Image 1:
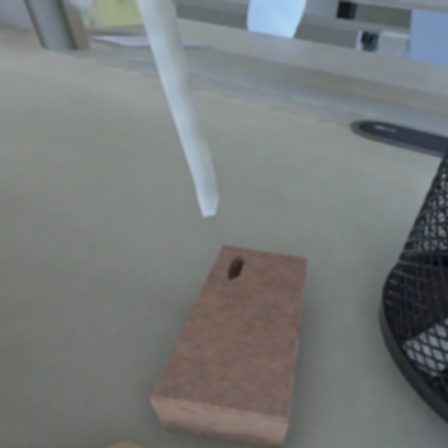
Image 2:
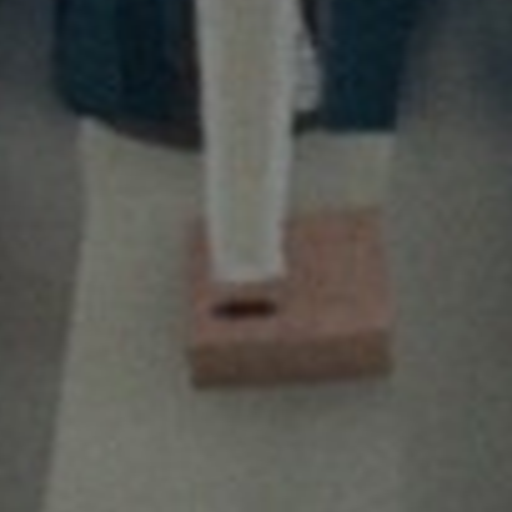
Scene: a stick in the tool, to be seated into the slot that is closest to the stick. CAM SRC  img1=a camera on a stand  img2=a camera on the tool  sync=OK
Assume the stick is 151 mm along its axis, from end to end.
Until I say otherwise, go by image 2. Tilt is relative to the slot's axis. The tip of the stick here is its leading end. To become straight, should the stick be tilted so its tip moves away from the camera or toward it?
It should be tilted so its tip moves toward the camera.
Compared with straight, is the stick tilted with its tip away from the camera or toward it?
It's tilted with its tip away from the camera.
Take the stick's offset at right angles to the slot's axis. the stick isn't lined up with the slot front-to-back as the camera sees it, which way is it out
forward, toward the camera
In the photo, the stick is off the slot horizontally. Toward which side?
The right side
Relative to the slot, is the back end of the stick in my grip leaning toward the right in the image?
Yes
